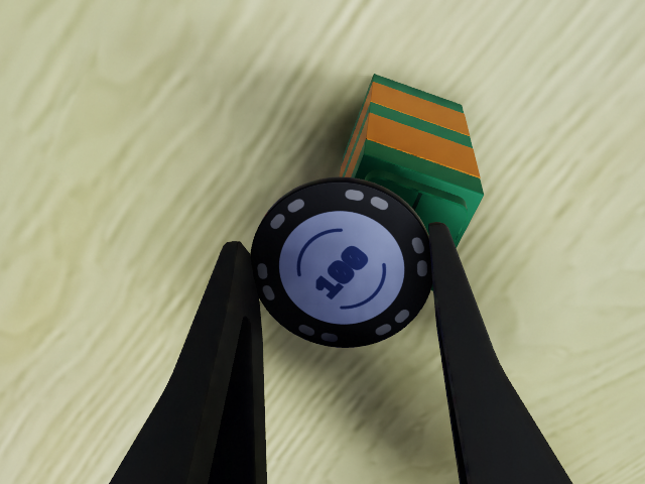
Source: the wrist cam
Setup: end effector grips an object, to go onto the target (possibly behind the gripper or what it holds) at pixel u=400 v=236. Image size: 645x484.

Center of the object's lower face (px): (341, 263)
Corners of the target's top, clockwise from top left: (369, 173), (472, 209), (429, 292), (334, 261)
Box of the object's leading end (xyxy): [252, 176, 433, 340]
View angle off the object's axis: 26°
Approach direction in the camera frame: [0.10, -0.51, 0.85]
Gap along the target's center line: 21.7 mm
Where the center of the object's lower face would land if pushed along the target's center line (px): (348, 215)
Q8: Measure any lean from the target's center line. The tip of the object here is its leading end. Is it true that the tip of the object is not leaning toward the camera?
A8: Yes
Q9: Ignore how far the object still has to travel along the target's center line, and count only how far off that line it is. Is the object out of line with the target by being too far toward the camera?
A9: Yes
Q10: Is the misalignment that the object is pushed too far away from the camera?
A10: No
